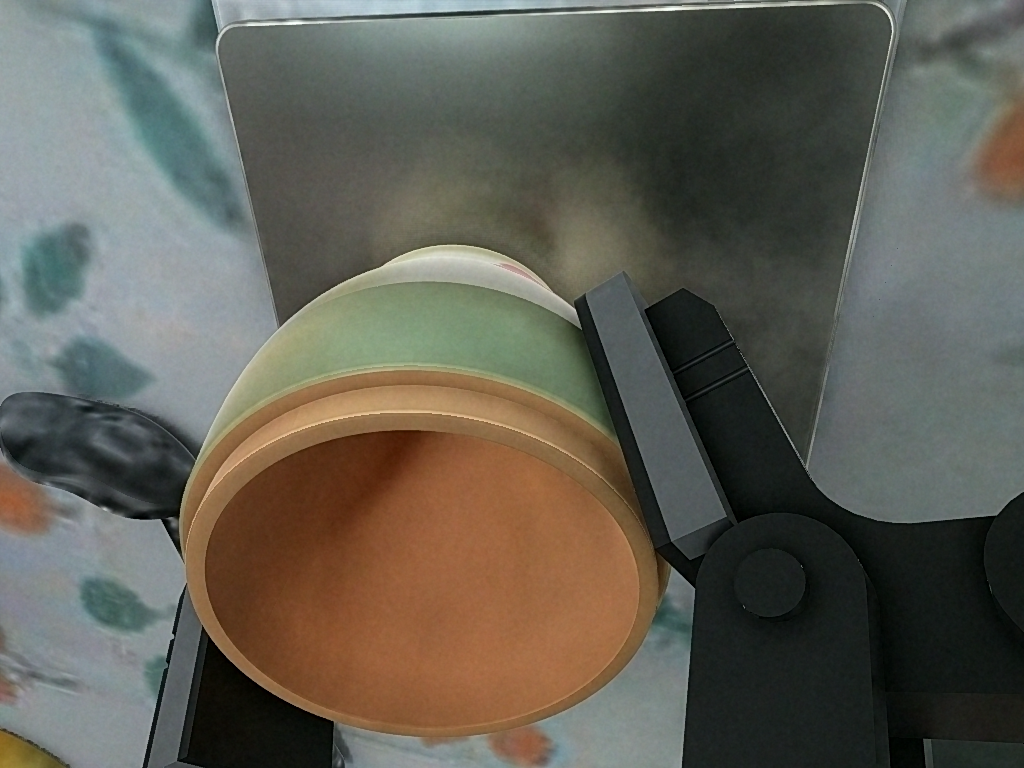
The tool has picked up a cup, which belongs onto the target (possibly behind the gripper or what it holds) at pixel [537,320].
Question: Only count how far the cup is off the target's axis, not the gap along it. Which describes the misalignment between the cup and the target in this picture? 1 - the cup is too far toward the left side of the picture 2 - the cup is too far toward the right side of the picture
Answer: 1

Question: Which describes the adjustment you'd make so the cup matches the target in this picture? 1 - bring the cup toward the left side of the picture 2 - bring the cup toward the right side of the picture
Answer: 2

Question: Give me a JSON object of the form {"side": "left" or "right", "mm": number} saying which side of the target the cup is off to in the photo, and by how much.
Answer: {"side": "left", "mm": 11.3}

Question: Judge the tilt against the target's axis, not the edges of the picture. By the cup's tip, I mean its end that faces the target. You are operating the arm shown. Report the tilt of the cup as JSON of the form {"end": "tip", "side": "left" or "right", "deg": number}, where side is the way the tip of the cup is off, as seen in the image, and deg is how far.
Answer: {"end": "tip", "side": "left", "deg": 9}

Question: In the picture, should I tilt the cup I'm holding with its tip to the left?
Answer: No

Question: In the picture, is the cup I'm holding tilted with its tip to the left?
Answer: Yes

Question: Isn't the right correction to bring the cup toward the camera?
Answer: Yes
